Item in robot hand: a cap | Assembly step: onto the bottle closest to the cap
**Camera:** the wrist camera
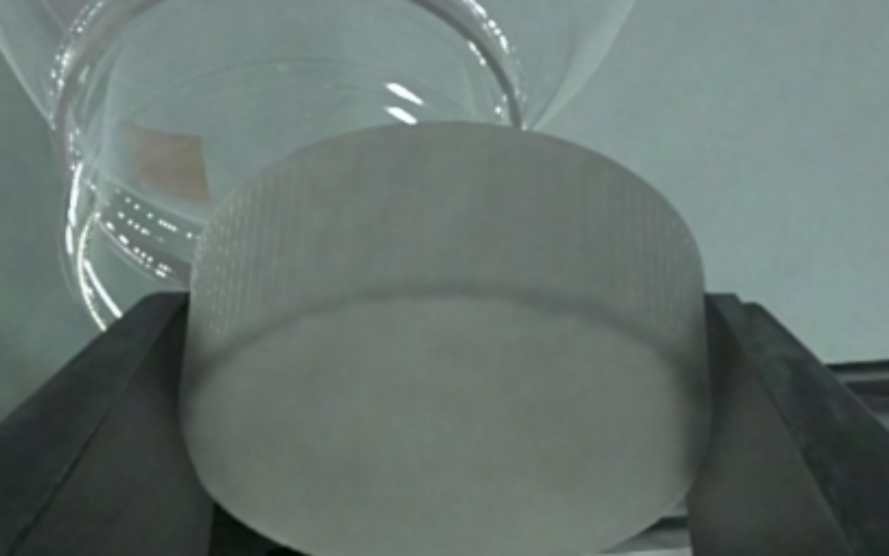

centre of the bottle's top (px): [292, 274]
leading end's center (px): [449, 294]
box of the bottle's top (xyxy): [72, 116, 505, 409]
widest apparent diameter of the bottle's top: 433 px
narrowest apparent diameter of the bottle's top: 292 px
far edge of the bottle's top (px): [303, 411]
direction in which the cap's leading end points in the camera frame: [0.00, -0.78, 0.62]
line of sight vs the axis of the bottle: 47°
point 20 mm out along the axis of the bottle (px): [292, 460]
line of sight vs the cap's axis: 52°
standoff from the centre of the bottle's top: 4.8 mm
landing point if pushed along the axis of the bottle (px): [446, 252]
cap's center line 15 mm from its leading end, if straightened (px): [460, 434]
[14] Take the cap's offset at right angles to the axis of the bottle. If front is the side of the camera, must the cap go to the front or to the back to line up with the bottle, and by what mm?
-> To the back, 1.9 mm.
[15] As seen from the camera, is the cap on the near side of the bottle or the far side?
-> near
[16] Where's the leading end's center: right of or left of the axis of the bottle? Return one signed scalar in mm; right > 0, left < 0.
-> 13.3
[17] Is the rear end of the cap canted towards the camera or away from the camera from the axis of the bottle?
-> away
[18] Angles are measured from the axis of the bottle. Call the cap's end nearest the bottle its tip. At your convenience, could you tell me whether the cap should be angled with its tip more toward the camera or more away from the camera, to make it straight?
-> Away
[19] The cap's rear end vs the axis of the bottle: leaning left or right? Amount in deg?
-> left, 4°
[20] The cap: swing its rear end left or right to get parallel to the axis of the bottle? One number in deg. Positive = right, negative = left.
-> 4
